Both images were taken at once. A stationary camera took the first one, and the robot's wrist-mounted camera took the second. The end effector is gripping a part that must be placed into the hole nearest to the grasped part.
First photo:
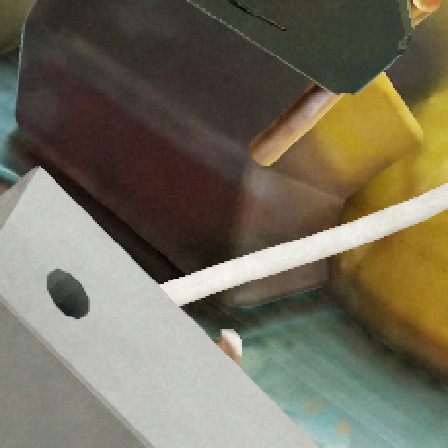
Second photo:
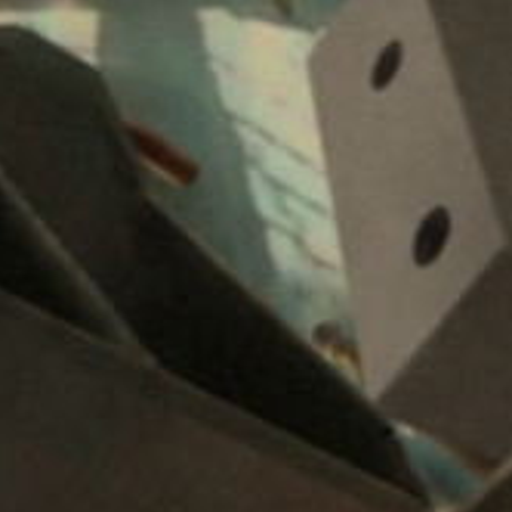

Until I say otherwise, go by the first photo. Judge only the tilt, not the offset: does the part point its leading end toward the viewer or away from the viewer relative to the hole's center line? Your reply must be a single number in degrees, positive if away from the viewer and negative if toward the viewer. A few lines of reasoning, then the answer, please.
If it were straight, the part would be seen about 65° from end-on
It's seen about 51° from end-on
Its back end leans 65 - 51 = 14° toward the viewer, so its leading end points away from the viewer
Answer: +14
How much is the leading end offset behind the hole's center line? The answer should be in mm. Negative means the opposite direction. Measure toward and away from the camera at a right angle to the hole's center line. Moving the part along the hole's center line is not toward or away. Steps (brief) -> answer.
The first photo: leading end at [260, 153], hole at [67, 293]
The second photo: leading end at [189, 174], hole at [431, 236]
Let g be the gap along the axis, d the offset away from the first photo's camera, and s the offset downward in the first photo
s ≈ 1.1 mm
In the first photo it looks 28.0 mm out along the axis: 0.86 g + 0.52 d = 28.0
In the second photo it looks 4.0 mm across the axis (down is positive): 0.67 d - 0.74 s = 4.0
Solving: g = 28.2 mm, d = 7.2 mm
Answer: +7.2
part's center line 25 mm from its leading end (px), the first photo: [386, 32]
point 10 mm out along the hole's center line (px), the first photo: [124, 248]
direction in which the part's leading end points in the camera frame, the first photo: [-0.56, 0.56, 0.62]
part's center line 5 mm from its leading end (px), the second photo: [157, 156]
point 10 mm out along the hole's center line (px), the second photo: [358, 206]
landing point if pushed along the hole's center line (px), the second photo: [396, 259]
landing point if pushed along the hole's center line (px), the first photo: [97, 282]
